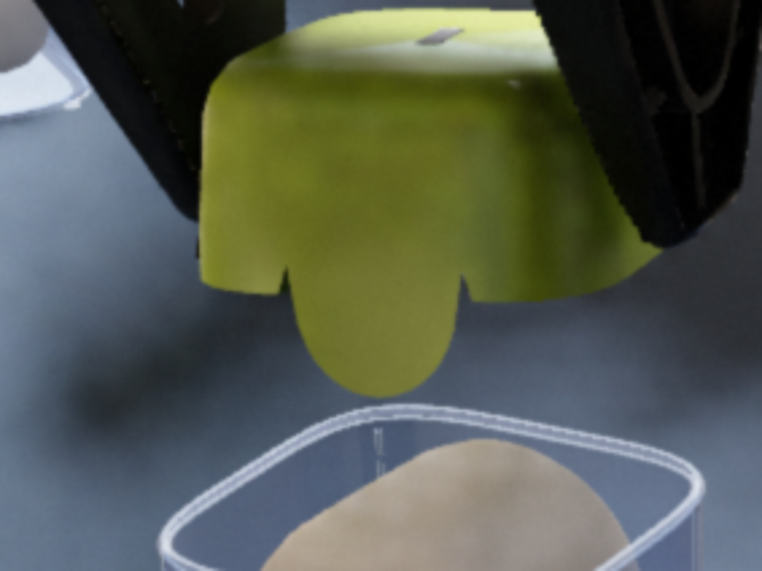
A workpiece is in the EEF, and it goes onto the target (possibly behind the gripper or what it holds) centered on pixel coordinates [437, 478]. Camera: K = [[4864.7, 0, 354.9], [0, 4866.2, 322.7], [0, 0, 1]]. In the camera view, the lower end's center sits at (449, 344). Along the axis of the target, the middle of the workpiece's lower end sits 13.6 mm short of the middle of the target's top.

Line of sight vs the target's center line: 66°
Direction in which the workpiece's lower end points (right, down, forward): [0.03, 0.98, 0.21]
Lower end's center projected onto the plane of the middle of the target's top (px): (457, 471)
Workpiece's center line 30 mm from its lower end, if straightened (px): (433, 56)
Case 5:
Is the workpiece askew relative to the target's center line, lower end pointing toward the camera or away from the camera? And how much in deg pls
Toward, 9°
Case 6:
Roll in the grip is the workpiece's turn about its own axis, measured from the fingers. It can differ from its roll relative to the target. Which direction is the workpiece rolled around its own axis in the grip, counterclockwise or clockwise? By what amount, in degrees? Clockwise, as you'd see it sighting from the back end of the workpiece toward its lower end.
Counterclockwise, 15°
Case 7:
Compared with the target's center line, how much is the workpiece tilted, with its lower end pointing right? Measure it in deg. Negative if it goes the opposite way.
-1
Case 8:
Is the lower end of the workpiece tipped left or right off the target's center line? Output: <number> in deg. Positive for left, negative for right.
1
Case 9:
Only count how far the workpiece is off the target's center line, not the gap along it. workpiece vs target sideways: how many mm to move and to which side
2 mm, left
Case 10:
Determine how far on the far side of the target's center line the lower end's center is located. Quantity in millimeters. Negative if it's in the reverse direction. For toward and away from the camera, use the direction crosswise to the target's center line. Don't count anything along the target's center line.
2
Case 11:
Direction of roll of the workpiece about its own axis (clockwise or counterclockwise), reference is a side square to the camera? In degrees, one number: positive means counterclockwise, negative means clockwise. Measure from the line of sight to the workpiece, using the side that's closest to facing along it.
-18
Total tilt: 9°
